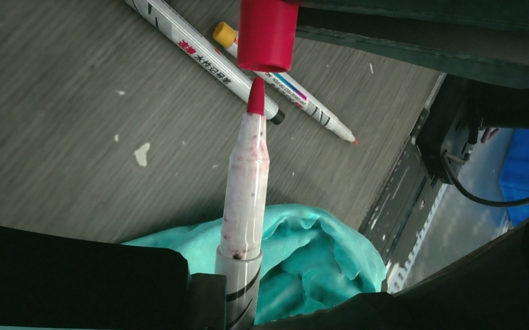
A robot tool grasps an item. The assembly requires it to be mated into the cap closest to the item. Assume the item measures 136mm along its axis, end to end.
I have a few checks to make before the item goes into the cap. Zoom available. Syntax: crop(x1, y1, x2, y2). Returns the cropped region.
crop(170, 50, 350, 230)
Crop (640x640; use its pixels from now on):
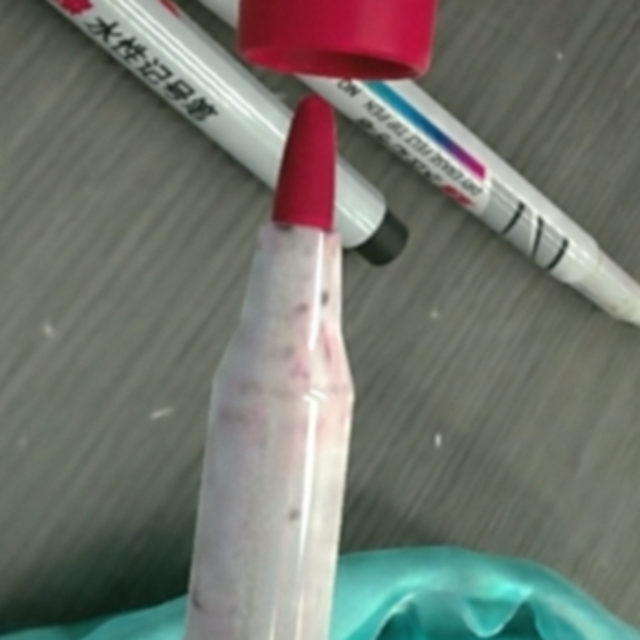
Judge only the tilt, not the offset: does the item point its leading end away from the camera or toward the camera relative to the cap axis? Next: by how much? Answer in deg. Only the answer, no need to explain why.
away, 0.1°
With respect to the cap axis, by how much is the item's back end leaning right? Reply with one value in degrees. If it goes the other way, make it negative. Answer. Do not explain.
-1.2
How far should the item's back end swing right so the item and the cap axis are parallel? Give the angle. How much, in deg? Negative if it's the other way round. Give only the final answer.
1.2
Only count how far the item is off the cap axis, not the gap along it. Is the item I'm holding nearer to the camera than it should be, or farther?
It's nearer than it should be.
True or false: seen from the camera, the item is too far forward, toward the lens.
True
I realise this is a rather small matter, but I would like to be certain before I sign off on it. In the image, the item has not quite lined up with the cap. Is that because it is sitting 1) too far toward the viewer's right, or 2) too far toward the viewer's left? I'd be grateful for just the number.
2
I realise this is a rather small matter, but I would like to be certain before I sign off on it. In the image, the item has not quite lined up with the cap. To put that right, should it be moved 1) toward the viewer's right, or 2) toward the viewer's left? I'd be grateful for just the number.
1
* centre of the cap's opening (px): (331,65)
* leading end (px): (316,95)
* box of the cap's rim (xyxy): [250, 49, 412, 79]
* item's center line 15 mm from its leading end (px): (286,367)
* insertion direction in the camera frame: [0.10, -0.98, -0.17]
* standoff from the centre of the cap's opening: 1.9 mm
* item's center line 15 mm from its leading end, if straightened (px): (291,367)
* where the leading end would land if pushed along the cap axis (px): (319,58)
